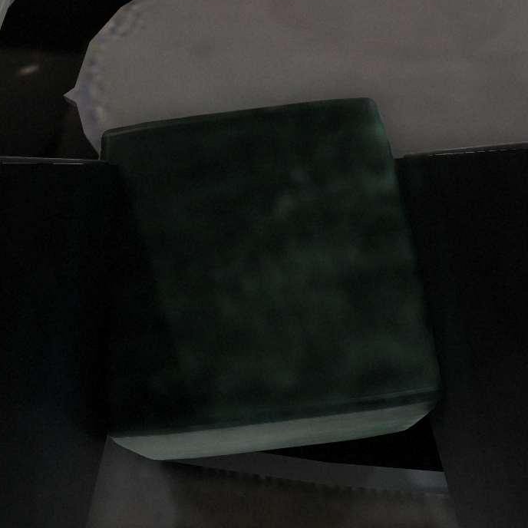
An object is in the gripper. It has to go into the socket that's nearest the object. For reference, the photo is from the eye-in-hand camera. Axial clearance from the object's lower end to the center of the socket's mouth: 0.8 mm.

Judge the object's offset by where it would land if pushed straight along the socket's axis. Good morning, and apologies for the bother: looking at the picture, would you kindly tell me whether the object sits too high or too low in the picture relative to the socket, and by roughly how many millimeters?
Too high, by 1.0 mm
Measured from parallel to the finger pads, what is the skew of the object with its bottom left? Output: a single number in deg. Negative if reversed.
0.0
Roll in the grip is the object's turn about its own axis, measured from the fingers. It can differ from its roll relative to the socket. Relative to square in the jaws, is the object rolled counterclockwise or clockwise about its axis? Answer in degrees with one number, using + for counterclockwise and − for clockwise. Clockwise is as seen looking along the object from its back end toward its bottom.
6.2
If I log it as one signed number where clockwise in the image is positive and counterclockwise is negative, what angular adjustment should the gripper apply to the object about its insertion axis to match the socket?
10.7°
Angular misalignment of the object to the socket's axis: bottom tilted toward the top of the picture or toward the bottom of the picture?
up
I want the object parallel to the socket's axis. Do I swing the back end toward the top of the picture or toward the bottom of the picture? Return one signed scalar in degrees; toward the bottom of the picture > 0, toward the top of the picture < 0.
-1.9
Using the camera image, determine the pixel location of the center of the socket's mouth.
[324, 325]
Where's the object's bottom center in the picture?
[262, 317]
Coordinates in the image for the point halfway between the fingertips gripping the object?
[253, 194]
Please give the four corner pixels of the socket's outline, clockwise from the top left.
[194, 189], [461, 204], [491, 501], [161, 468]
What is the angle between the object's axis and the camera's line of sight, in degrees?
12.4
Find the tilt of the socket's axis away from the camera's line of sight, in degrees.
14.1
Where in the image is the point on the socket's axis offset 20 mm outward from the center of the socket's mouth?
[332, 276]
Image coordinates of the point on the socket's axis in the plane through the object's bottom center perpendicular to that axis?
[324, 323]
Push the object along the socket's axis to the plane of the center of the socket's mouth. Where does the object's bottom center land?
[262, 319]
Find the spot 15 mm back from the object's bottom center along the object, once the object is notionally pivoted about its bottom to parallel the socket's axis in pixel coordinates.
[259, 281]
